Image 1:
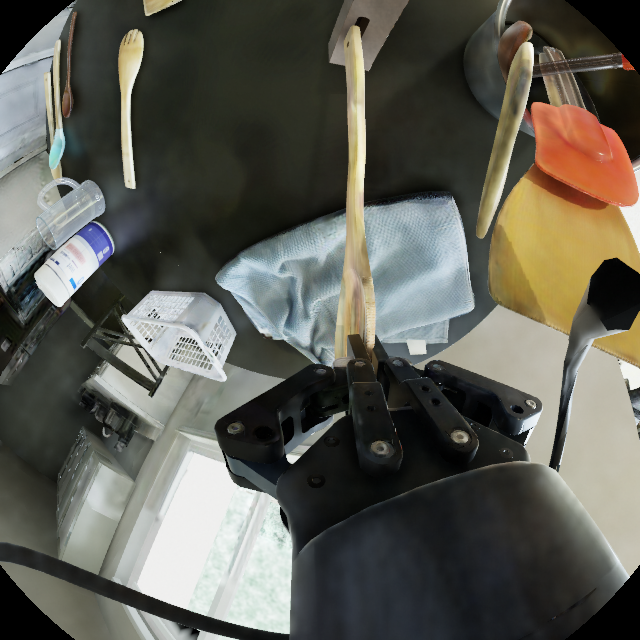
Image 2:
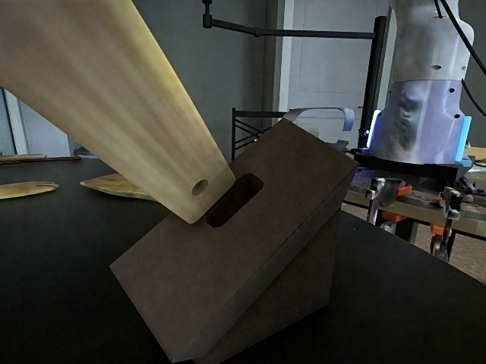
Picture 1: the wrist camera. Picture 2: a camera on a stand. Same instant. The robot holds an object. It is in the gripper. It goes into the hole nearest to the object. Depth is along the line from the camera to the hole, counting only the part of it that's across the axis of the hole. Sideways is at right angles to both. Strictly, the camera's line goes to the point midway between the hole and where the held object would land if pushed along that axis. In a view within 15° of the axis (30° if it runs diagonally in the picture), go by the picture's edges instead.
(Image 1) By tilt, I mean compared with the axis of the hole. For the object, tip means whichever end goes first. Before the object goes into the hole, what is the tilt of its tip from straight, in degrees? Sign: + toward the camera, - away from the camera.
+9.0°
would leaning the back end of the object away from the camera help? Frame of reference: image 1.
no
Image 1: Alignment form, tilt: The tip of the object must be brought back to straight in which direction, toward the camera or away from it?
The tip must be brought back 9.0° away from the camera.
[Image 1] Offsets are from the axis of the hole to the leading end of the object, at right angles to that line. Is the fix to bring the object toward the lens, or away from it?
Toward the lens, 3.4 mm.
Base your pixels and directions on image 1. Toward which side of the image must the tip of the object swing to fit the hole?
Left
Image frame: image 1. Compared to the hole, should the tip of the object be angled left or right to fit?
Left.
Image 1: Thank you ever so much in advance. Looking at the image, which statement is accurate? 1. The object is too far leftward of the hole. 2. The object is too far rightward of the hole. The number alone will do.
1
